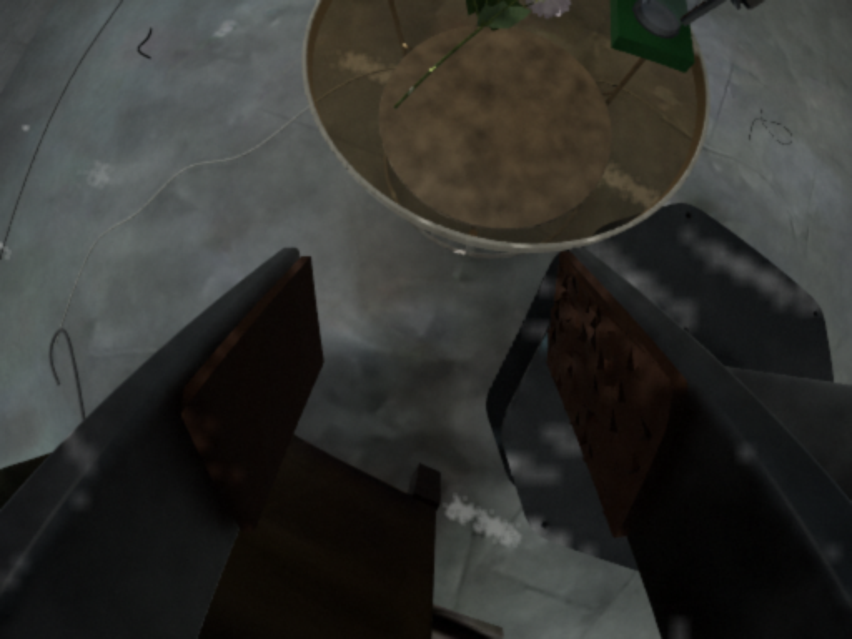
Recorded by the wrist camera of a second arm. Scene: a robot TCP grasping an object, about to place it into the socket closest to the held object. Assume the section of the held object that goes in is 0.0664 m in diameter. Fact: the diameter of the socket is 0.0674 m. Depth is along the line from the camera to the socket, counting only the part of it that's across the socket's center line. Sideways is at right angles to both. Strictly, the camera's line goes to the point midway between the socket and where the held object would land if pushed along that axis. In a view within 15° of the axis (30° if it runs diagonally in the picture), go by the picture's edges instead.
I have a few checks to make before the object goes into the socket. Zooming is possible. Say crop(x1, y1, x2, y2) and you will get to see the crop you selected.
crop(580, 0, 750, 170)
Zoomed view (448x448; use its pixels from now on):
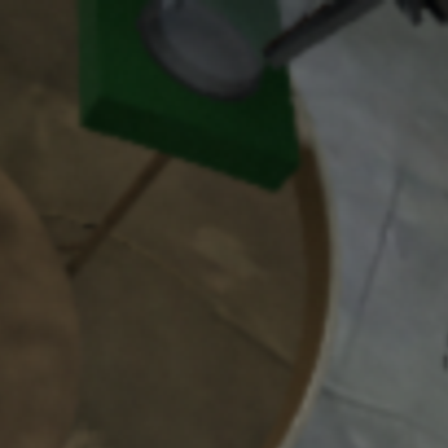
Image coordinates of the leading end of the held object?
x=210, y=38
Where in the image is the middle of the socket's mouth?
x=201, y=47
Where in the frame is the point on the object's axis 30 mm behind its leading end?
x=232, y=6
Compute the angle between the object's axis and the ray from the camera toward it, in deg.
51°
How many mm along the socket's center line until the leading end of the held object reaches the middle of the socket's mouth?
Can't tell exactly at this size: probably 0 to 48 mm. A closer look would help.
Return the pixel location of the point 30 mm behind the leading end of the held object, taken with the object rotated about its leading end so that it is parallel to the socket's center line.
x=232, y=6
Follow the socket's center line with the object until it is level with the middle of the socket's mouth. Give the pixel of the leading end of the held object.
x=205, y=46
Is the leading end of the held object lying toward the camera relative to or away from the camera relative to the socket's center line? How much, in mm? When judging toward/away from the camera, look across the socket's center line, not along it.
Can't tell exactly from this view: probably between 6 mm toward and 12 mm away. I'd look again from closer, or from another side.
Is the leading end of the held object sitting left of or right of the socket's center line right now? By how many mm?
Unclear from this view: somewhere between 5 mm left and 6 mm right. I'd look again from closer, or from another side.
